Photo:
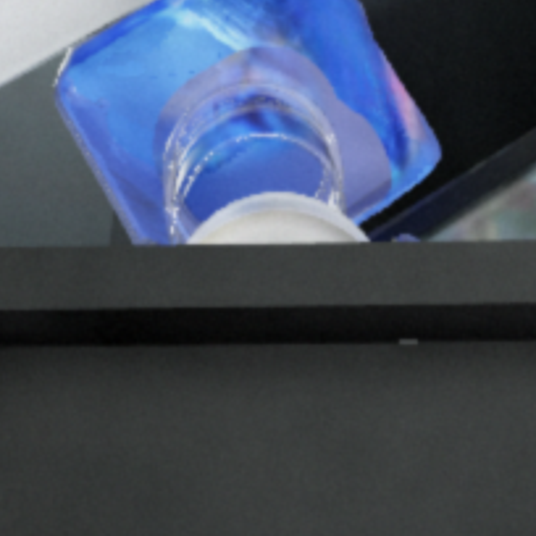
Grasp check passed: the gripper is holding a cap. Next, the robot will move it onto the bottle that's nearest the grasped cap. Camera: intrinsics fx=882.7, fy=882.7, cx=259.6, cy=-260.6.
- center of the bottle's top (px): (259, 223)
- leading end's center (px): (279, 326)
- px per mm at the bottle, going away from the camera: 5.5
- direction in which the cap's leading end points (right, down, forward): [0.01, 0.40, 0.92]
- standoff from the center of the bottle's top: 15 mm

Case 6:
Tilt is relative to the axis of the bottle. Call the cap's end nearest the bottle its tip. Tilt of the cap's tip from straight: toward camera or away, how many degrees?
Away, 19°

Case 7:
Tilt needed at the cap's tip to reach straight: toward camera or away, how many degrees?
Toward, 19°

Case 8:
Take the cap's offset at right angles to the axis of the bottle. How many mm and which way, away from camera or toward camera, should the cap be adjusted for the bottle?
10 mm toward the camera.

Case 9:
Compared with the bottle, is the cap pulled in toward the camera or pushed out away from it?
Pushed out
